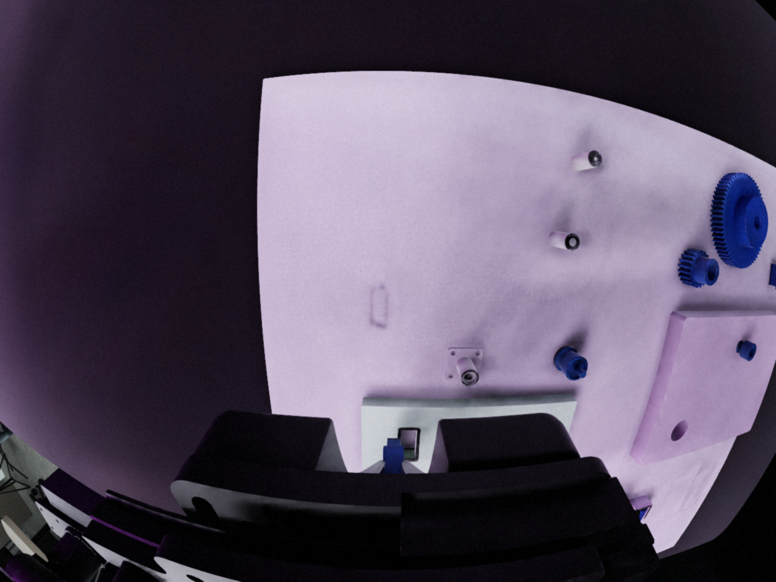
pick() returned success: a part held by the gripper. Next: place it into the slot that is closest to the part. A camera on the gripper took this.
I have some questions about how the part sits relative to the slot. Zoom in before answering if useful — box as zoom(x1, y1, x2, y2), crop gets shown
zoom(330, 400, 430, 500)
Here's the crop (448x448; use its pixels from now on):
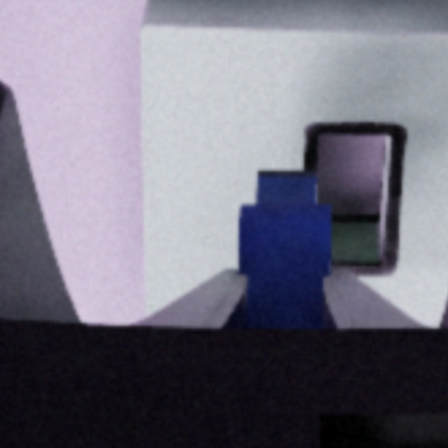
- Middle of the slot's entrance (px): (351, 202)
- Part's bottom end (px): (288, 236)
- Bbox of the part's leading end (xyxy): [257, 169, 317, 298]
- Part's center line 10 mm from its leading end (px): (286, 289)
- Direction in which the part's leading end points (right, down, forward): [0.03, -0.16, 0.99]
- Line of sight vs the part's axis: 36 deg
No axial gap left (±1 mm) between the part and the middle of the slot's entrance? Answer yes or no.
No
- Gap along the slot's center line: 10 mm
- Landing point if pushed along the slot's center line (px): (289, 185)
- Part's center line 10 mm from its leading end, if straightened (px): (287, 293)
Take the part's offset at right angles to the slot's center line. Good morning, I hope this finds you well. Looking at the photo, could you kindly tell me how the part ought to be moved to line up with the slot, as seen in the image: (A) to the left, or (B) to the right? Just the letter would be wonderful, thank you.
B
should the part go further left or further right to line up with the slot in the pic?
further right
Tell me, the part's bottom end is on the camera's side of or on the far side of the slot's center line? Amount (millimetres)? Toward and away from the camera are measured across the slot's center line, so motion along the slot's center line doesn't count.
3 mm to the camera's side
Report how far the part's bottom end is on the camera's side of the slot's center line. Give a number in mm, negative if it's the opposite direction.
3
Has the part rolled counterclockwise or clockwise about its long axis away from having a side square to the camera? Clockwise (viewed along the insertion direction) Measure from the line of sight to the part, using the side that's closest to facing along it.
Counterclockwise
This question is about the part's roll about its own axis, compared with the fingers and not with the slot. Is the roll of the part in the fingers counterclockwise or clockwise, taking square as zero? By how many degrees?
1 deg counterclockwise
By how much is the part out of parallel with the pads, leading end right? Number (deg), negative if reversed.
0
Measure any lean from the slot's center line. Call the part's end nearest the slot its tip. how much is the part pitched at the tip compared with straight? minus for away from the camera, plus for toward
-3°
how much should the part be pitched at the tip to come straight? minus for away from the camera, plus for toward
+3°
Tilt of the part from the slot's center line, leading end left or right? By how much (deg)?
0 deg
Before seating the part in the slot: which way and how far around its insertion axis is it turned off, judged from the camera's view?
counterclockwise 2°
